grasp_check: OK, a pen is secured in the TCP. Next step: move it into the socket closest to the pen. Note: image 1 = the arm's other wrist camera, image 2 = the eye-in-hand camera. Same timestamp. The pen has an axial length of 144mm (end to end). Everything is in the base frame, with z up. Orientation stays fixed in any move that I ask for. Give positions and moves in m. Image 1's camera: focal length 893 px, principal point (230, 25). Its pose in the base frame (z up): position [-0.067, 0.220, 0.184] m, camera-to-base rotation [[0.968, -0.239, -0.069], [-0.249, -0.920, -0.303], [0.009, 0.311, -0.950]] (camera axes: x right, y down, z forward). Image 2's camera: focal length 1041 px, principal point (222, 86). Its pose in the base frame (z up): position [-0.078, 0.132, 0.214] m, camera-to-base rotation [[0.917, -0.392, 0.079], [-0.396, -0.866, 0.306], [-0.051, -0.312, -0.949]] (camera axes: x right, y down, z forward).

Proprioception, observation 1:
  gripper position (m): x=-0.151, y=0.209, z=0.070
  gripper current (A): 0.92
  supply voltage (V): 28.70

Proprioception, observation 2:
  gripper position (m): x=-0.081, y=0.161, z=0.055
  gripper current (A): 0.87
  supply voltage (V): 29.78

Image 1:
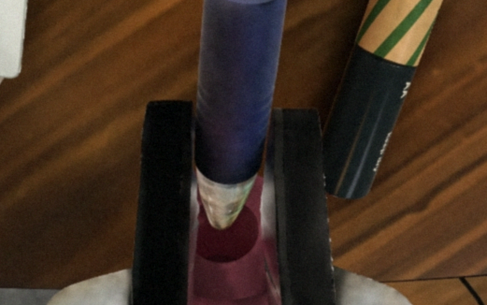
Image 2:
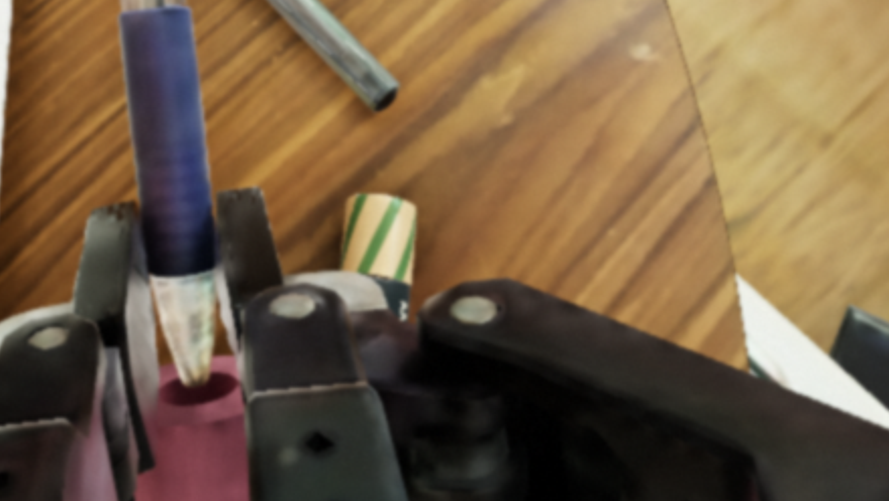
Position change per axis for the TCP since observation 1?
x=0.070, y=-0.048, z=-0.015

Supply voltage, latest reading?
29.78 V

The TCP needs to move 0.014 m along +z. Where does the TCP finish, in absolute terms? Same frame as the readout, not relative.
x=-0.081, y=0.161, z=0.069
